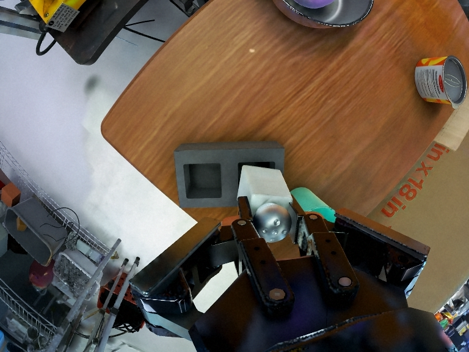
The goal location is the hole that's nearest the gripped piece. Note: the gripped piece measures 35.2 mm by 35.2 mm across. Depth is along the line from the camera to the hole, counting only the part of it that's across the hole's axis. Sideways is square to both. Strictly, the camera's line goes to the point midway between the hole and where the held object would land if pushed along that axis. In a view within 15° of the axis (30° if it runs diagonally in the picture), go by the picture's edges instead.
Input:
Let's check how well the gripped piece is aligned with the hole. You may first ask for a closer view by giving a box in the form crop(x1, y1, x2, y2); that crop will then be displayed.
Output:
crop(200, 130, 330, 260)
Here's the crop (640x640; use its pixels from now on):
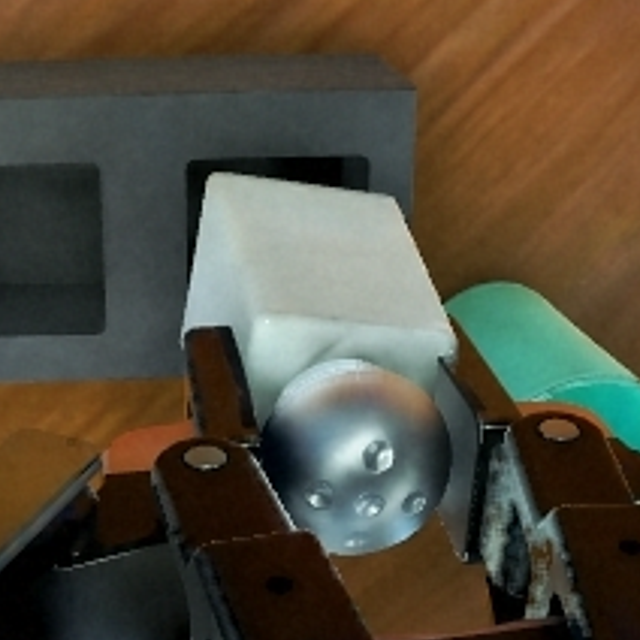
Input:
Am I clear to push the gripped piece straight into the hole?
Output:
No. Turn the gripped piece 10° counterclockwise, as seen from its tail end. Then push it straight in.
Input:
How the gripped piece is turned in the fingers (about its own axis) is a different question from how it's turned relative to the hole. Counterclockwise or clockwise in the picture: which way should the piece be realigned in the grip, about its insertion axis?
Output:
counterclockwise
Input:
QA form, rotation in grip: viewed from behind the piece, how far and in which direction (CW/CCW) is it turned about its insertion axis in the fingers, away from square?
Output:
10° CW
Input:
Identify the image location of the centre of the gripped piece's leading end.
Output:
[286, 272]
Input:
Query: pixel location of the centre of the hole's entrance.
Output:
[278, 245]
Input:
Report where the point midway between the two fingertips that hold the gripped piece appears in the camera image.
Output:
[318, 377]
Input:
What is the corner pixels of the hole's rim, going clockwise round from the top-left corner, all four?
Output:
[185, 159], [370, 154], [363, 325], [188, 331]
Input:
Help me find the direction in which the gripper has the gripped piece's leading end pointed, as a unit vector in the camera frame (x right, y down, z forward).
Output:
[-0.03, -0.32, 0.95]
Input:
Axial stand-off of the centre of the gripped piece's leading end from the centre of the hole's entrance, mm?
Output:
15.5 mm
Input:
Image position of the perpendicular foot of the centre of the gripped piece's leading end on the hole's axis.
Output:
[288, 273]
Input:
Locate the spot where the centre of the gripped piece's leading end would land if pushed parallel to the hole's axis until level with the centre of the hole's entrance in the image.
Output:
[276, 244]
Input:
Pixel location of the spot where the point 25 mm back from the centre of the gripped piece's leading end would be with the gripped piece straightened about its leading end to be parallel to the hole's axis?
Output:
[306, 326]
